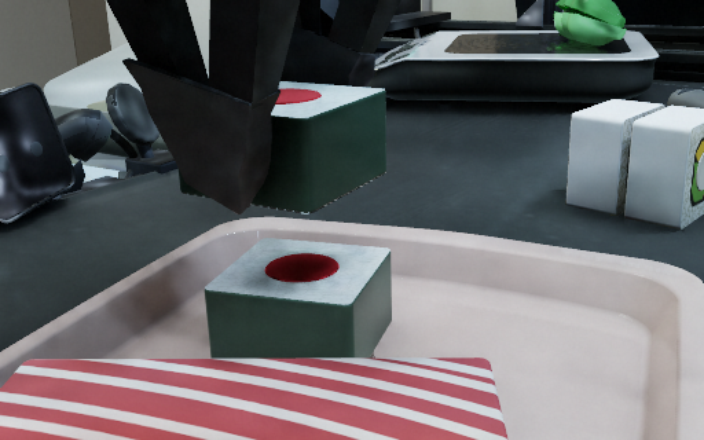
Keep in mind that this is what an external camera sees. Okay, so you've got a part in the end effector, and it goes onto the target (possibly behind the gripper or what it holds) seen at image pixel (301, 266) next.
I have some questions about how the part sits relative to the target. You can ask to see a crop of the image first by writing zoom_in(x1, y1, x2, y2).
zoom_in(140, 70, 470, 400)
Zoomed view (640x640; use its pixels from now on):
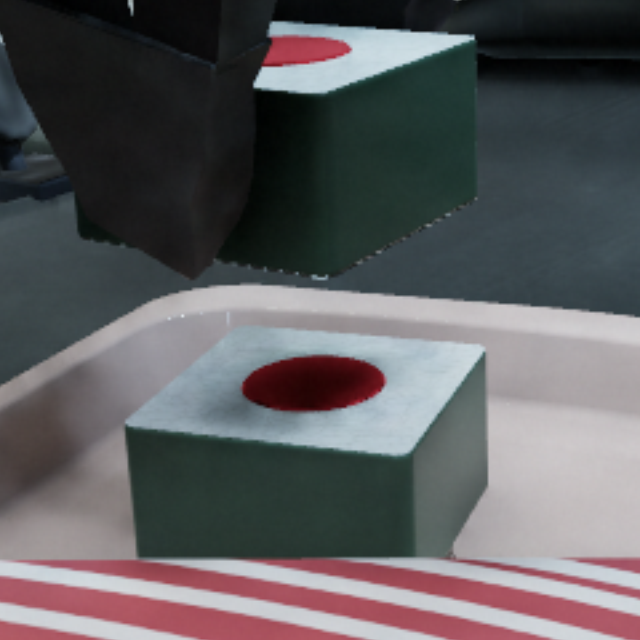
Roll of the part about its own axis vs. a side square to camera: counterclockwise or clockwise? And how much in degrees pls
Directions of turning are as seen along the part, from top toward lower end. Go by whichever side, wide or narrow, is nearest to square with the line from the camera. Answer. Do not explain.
clockwise, 35°
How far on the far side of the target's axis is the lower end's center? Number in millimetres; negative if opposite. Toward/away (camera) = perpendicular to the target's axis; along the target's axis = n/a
+1
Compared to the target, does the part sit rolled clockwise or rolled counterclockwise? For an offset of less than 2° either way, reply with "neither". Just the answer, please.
clockwise
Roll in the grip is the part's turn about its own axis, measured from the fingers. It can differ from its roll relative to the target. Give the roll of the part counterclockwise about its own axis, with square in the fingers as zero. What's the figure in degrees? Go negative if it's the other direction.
-7
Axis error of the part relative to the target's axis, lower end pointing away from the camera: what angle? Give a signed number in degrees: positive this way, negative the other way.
0
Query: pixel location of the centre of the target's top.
(313, 380)
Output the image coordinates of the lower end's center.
(283, 219)
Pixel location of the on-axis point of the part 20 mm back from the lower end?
(275, 60)
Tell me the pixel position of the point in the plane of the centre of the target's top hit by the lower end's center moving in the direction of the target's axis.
(293, 378)
